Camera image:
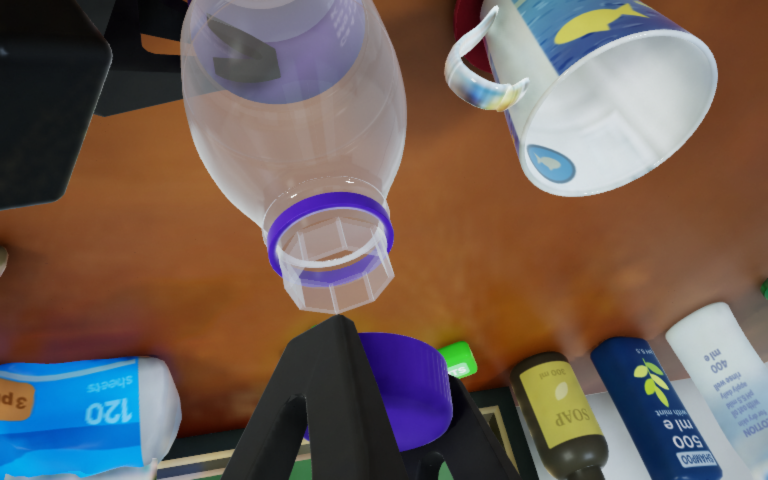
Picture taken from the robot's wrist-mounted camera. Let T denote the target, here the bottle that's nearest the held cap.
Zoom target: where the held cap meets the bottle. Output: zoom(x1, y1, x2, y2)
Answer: zoom(220, 140, 500, 420)
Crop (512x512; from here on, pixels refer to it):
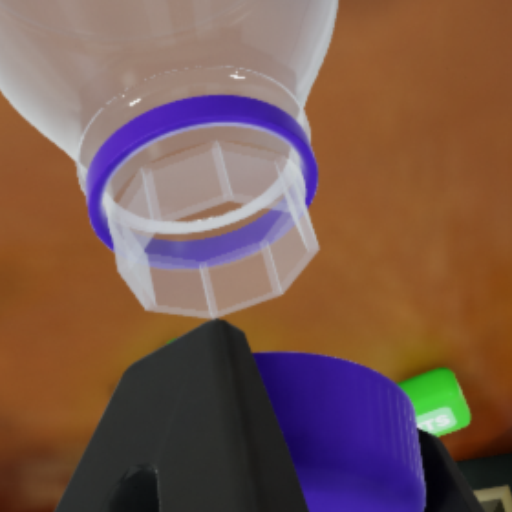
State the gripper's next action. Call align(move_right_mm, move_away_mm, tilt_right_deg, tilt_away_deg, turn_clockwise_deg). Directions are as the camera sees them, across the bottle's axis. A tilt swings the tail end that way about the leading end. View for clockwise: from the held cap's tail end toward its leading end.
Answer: align(-2.0, 0.3, 12, 1, 0)
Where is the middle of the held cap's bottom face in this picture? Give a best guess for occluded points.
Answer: (277, 422)
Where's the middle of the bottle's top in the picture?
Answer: (220, 260)
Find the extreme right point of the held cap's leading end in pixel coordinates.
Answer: (415, 414)
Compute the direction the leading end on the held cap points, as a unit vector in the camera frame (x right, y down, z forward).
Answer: [-0.02, -0.77, 0.64]
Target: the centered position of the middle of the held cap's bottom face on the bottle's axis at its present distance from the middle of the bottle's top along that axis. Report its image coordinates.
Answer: (259, 428)
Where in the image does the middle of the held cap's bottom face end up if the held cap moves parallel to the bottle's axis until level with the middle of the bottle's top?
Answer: (236, 255)
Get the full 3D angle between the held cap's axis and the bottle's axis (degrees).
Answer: 12 deg
